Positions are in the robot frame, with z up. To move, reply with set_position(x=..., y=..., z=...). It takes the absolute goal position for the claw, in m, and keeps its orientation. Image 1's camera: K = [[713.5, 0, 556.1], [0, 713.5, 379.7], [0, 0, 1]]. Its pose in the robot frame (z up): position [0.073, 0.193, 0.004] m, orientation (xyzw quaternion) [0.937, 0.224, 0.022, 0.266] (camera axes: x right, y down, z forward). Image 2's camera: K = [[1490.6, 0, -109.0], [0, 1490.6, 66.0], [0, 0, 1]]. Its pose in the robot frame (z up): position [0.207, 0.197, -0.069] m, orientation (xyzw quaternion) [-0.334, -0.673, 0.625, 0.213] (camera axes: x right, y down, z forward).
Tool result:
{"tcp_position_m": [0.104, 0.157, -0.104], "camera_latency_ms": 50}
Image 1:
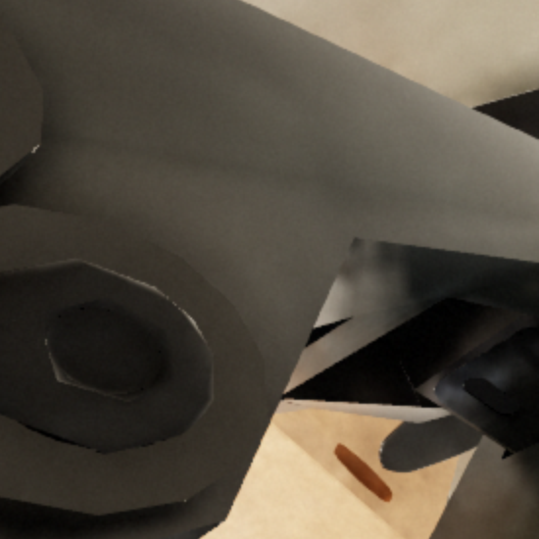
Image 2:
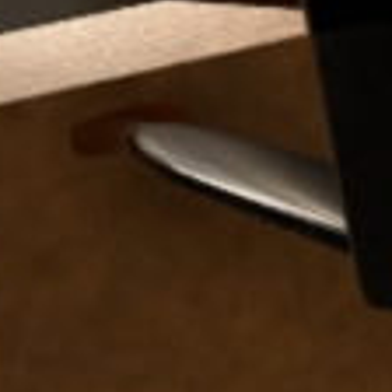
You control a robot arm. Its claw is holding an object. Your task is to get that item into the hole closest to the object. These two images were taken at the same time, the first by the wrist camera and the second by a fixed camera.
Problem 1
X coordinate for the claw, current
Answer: 0.104
